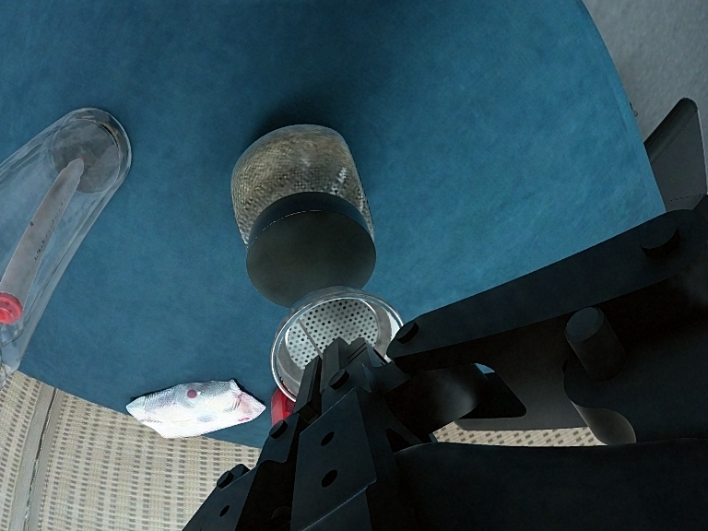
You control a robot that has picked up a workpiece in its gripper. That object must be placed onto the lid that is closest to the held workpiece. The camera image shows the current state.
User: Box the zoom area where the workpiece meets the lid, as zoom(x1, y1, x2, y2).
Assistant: zoom(180, 130, 450, 400)
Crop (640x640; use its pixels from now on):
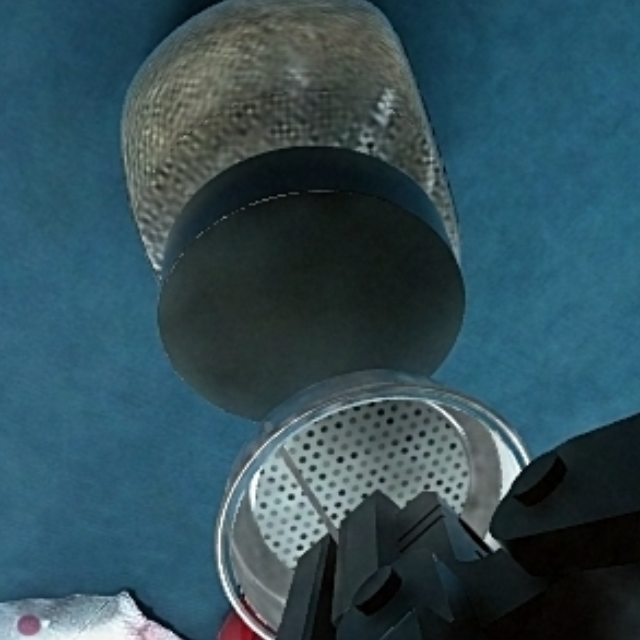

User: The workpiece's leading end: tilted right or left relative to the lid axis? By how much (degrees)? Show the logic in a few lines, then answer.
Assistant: Leading end at x=364, y=495
10 mm back along its center line: x=379, y=526
If it were straight, that would be at x=372, y=544
The difference has a component of 8.7 px right
At about 6.44 px/mm, that's 8.7 / 6.44 = 1.4 mm
Its rear end leans asin(1.4 / 10) = 8° that way, so its leading end points left
Answer: 8° left

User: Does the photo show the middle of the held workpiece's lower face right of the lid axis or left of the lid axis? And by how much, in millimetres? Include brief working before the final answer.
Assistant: Leading end at x=364, y=495, lid at x=313, y=322
Gap along the axis ≈ 46.3 mm
Pushed straight on, it lands at x=334, y=313
Its miss has a component of 21.6 px right
Scale that way ≈ 4.91 px/mm
Offset = 21.6 / 4.91 = 4.4 mm
Answer: 4.4 mm right

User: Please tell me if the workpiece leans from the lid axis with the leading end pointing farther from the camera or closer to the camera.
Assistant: farther
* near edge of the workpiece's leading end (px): x=339, y=375
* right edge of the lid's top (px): x=466, y=300
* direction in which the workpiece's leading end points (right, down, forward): [-0.28, -0.31, 0.91]
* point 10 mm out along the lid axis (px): x=318, y=356
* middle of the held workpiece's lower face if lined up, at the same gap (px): x=338, y=504
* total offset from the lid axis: 4.7 mm
